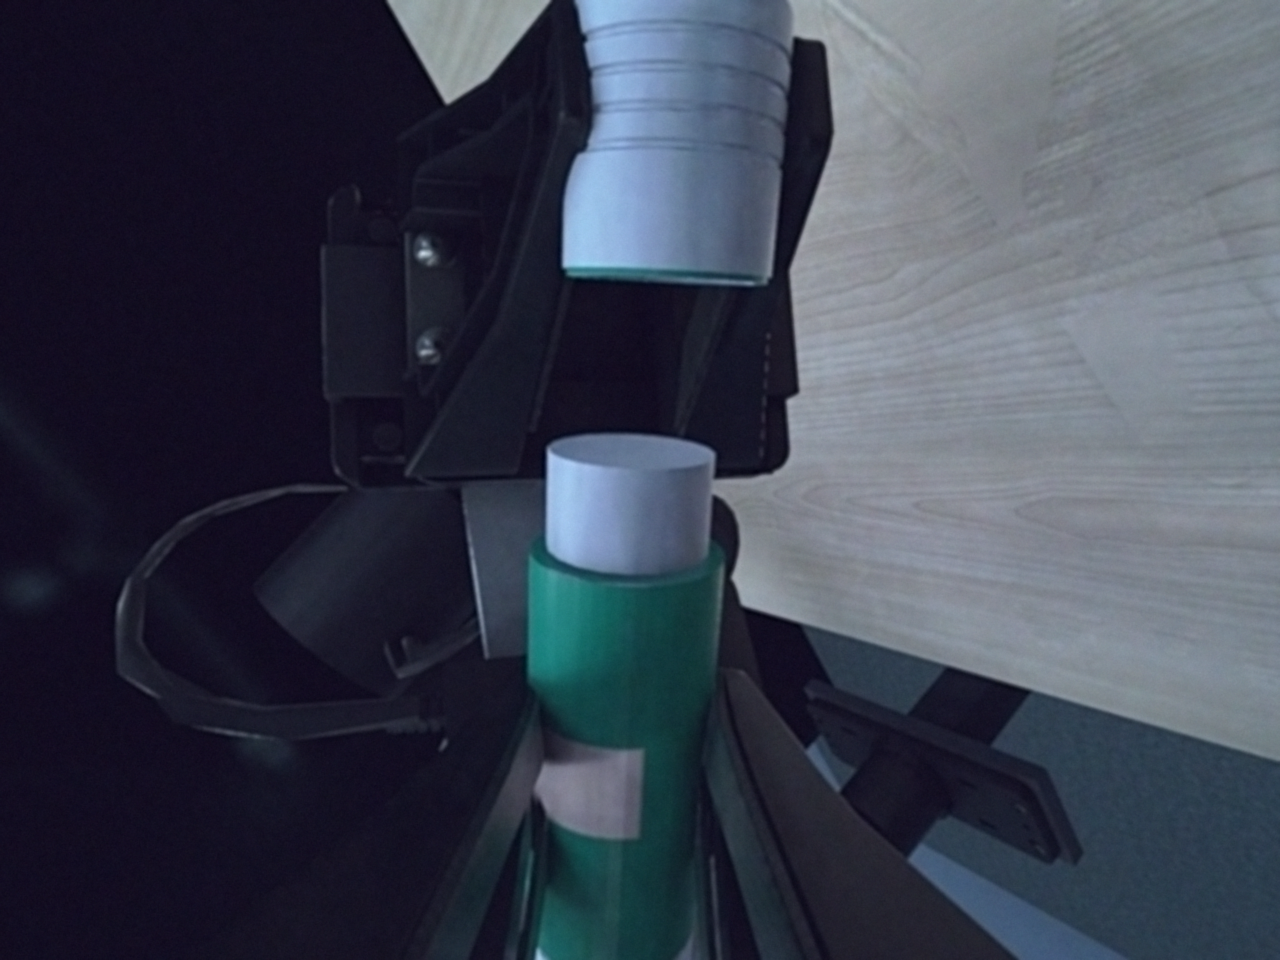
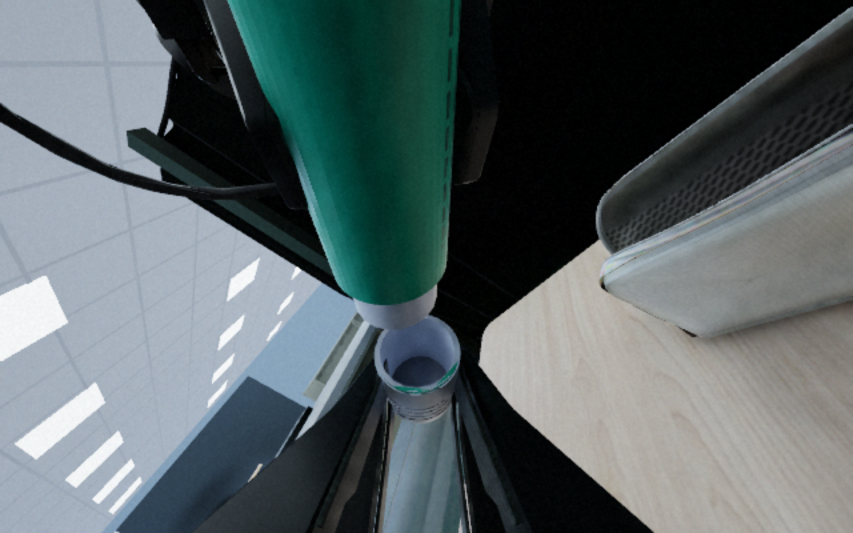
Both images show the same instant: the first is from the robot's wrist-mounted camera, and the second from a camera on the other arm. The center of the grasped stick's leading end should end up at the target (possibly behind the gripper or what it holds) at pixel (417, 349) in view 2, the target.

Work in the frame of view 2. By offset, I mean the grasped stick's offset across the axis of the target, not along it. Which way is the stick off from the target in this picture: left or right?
left

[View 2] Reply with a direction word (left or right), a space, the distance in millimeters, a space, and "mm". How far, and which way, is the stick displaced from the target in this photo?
left 3.9 mm

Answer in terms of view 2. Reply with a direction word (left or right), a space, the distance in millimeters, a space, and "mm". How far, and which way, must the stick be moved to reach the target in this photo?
right 3.9 mm

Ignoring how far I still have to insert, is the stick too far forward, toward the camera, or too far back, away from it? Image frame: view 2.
It's too far back.
